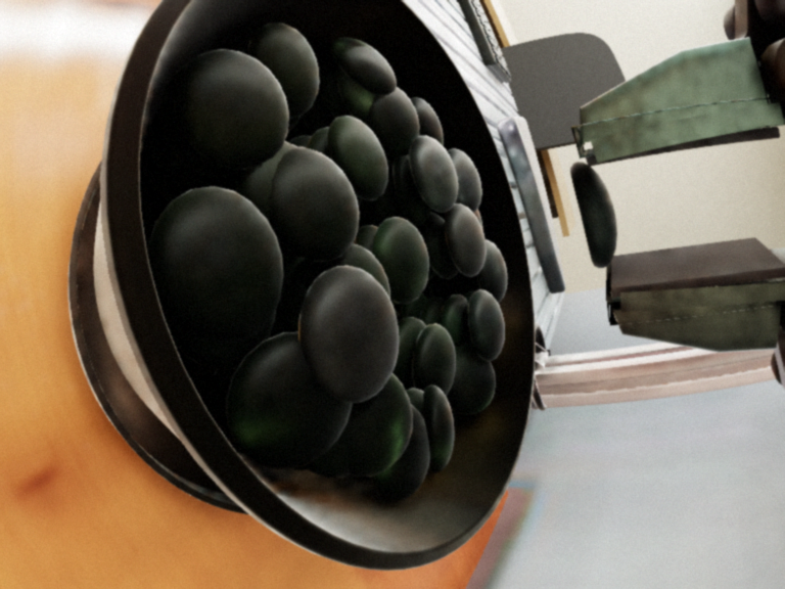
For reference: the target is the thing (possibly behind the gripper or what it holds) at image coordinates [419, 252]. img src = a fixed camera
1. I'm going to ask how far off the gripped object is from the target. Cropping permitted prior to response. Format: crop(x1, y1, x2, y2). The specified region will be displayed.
crop(400, 110, 720, 430)
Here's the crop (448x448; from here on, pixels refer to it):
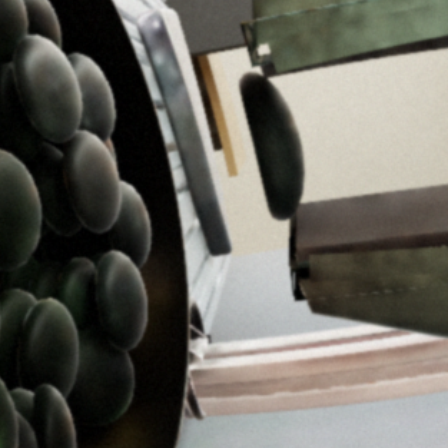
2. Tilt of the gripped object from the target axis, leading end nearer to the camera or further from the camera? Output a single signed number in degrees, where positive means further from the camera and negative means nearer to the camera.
0
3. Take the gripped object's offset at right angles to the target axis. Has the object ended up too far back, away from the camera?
No
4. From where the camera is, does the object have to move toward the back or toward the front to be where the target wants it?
back
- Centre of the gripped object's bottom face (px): [255, 148]
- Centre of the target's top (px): [27, 198]
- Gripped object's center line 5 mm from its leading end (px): [289, 141]
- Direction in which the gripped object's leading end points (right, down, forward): [-0.83, 0.17, 0.54]
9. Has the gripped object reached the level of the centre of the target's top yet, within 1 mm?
No
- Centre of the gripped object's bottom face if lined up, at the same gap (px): [255, 146]
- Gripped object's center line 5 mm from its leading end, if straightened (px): [289, 141]
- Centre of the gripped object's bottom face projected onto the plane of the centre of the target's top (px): [23, 201]
